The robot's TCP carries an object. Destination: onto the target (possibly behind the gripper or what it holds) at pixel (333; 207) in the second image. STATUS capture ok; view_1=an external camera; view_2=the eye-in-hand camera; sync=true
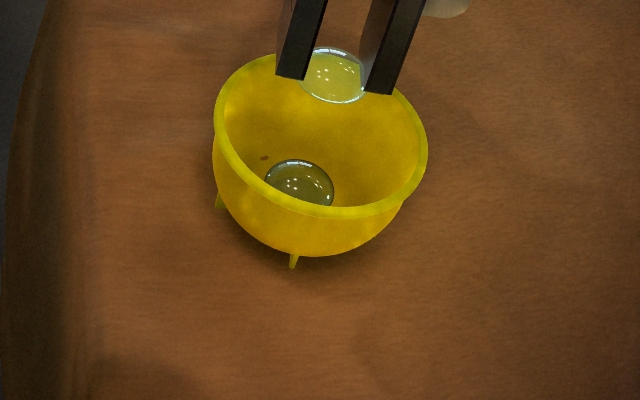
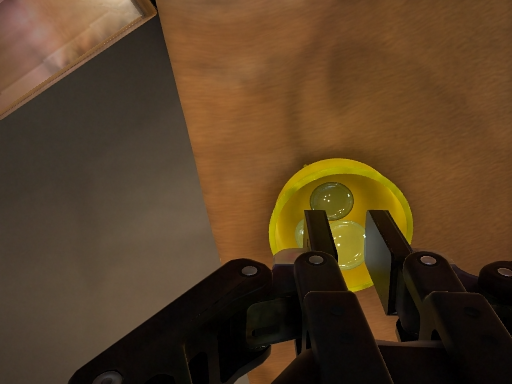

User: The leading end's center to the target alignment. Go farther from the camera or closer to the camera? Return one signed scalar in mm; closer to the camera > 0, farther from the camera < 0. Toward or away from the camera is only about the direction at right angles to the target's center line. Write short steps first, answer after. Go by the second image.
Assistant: The second image: leading end at (342, 242), target at (333, 207)
The first image: leading end at (329, 83), target at (303, 174)
Let g be the gap along the axis, d the offset away from the second image's camera, and s the offset to the right in the second image
s ≈ -0.6 mm
In the second image it looks 14.0 mm out along the axis: 0.45 g + 0.89 d = 14.0
In the first image it looks 25.2 mm out along the axis: 0.68 g - 0.62 d + 0.37 s = 25.2
Solving: g = 35.4 mm, d = -2.2 mm
So: -2.2
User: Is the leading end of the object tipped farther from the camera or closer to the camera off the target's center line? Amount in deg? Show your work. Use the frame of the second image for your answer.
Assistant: If it were straight, the object would be seen about 31° from end-on
It's seen about 26° from end-on
Its tail end leans 31 - 26 = 5° closer to the camera, so its leading end points farther from the camera
So: 5° farther
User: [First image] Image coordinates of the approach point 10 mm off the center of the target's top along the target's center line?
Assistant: (311, 151)
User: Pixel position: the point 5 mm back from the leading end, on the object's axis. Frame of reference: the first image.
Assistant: (334, 68)
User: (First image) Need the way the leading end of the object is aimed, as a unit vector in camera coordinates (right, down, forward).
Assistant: [-0.25, 0.70, 0.67]
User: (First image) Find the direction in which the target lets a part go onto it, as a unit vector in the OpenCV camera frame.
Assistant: [-0.23, 0.63, 0.74]
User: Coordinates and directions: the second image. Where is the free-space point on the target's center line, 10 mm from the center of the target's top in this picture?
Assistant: (336, 217)
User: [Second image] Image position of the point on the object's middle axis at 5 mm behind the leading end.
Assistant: (344, 248)
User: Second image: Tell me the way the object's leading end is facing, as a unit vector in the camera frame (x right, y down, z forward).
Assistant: [0.01, -0.31, 0.95]
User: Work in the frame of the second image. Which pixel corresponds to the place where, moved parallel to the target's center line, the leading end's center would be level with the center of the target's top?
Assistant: (330, 203)
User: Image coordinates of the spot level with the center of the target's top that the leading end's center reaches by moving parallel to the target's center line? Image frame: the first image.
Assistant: (299, 169)
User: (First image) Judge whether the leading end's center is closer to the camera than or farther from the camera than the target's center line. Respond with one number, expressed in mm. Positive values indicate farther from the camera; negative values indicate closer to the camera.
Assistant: 1.4
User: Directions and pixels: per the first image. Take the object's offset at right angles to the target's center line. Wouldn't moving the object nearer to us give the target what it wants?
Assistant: Yes
